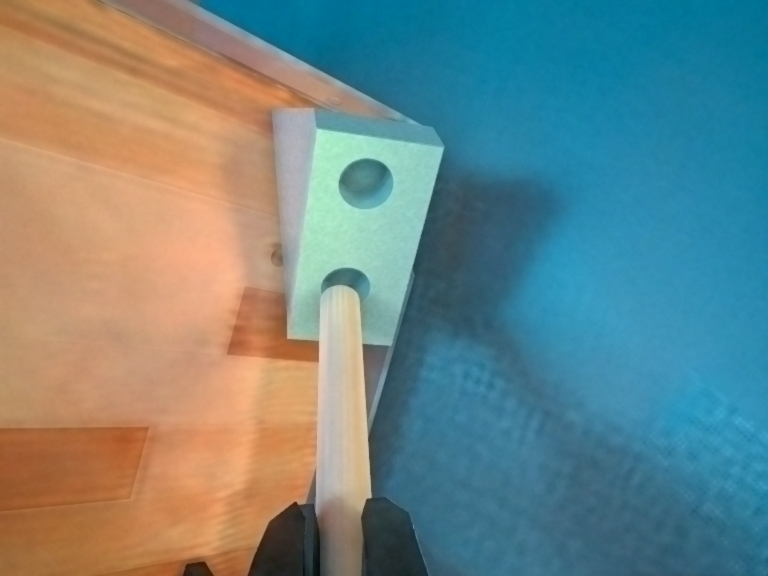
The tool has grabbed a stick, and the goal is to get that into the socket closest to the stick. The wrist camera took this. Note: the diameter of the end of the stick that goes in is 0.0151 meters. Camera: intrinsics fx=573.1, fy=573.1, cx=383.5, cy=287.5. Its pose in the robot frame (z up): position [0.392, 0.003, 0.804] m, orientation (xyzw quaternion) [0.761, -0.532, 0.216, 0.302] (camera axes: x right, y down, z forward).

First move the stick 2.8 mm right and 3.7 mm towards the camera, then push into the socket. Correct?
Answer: No. Tilt the stick's tail end 5° right and 4° towards the camera, pivoting on its leading end. Then make that move, and slide it straight in.

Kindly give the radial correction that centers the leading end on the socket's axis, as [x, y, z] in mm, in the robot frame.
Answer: [4.1, 0.5, 2.2]

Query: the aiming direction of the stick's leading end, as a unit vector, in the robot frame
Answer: [0.57, -0.34, -0.75]

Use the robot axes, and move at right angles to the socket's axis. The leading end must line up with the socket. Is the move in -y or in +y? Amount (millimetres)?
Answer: 0.5 mm +y

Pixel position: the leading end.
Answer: [339, 299]

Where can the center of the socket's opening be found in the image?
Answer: [345, 288]

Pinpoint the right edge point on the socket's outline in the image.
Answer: [370, 284]

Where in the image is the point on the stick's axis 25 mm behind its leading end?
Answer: [340, 345]

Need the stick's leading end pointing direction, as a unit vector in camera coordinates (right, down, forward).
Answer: [-0.06, -0.62, 0.78]

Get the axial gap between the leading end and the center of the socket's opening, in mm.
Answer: 1.8

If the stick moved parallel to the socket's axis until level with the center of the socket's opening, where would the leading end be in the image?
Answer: [339, 297]
